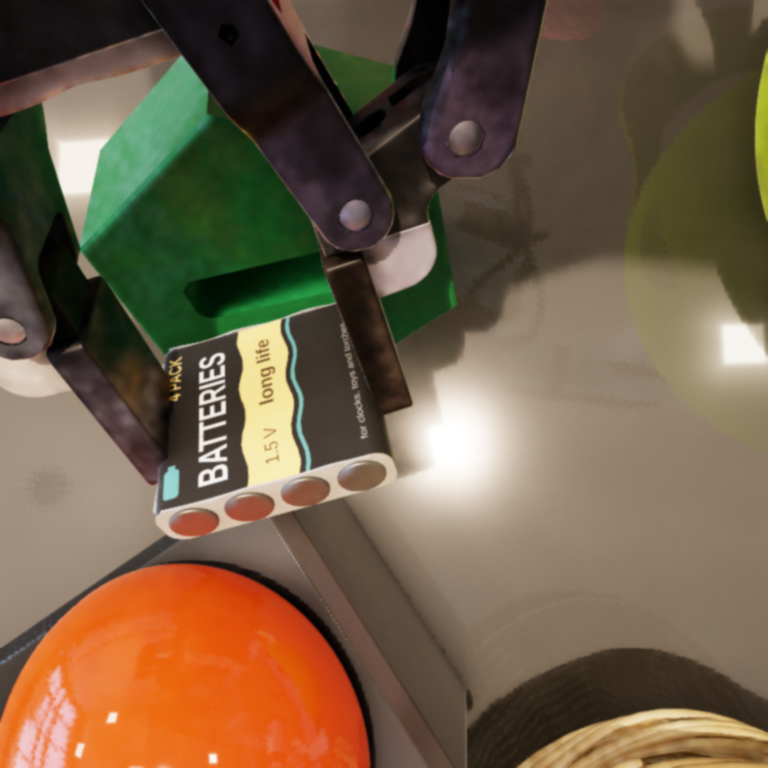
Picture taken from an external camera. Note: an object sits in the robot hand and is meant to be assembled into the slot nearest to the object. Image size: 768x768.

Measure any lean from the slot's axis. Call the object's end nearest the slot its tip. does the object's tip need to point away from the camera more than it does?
no
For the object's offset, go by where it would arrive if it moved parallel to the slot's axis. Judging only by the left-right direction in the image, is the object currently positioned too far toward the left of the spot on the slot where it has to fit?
Yes
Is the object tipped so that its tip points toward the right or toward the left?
Its tip points toward the left.
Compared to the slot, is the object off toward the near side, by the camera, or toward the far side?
Toward the far side, 4 mm.
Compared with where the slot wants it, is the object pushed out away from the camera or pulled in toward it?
Pushed out
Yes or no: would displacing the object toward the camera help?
Yes
